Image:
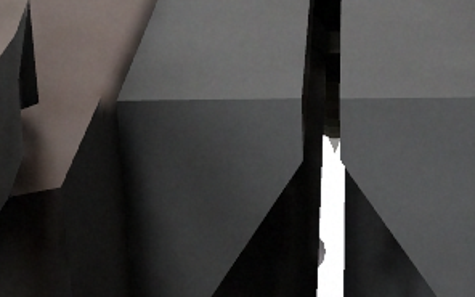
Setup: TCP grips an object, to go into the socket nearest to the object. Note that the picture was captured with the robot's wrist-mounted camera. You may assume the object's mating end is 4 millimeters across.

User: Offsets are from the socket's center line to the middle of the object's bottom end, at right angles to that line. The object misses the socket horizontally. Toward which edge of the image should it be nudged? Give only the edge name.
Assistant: left
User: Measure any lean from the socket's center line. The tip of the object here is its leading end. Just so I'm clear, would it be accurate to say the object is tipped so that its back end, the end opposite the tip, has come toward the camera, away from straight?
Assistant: No
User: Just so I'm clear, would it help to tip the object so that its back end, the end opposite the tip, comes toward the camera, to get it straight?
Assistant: Yes
